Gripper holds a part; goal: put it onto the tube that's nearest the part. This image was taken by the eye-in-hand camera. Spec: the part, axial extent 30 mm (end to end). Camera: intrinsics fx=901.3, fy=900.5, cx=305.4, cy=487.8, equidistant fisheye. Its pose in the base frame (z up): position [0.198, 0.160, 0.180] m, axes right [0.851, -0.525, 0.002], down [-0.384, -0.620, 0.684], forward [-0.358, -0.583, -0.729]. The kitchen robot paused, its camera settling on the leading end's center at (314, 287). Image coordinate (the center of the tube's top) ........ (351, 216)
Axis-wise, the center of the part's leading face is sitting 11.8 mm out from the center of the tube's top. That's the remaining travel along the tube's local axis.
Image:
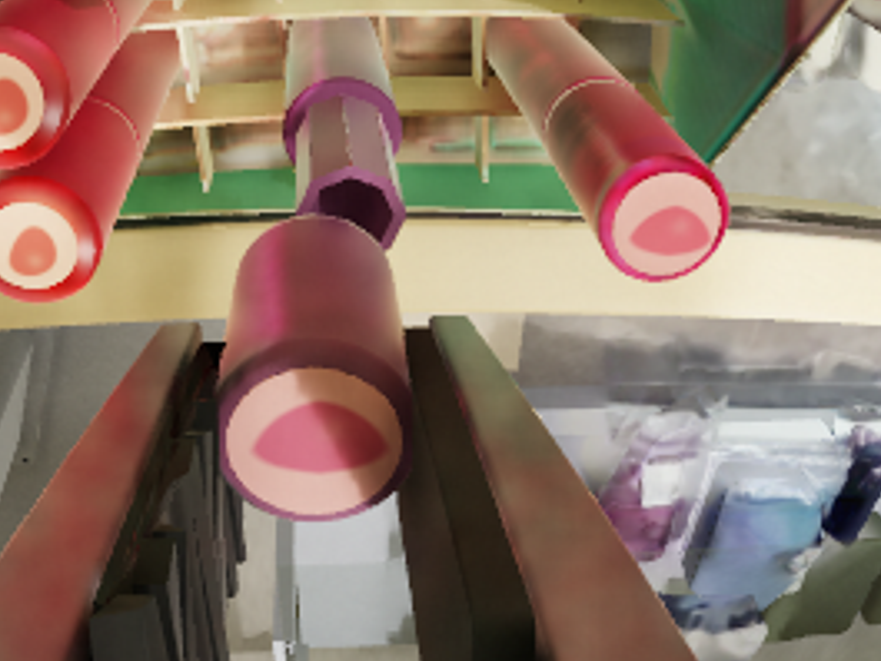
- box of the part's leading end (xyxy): [235, 213, 394, 356]
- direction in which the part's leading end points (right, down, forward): [0.01, -0.60, 0.80]
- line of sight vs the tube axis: 26.0°
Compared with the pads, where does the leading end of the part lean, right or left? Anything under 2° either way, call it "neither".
neither
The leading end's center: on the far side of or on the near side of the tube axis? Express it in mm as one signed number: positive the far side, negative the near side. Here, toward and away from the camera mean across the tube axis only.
2.6
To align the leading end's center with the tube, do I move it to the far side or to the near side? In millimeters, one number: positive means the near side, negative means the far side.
2.6
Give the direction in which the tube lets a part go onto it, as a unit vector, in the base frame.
[0.00, 0.00, -1.00]
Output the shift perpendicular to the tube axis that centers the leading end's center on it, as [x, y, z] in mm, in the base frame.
[5.2, 0.2, 0.0]
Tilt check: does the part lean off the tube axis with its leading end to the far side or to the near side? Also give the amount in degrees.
6.4° to the far side
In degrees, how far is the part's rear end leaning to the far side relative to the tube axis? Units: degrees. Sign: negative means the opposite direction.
-6.4
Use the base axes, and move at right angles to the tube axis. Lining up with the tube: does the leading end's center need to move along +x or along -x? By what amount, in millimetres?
5.2 mm +x
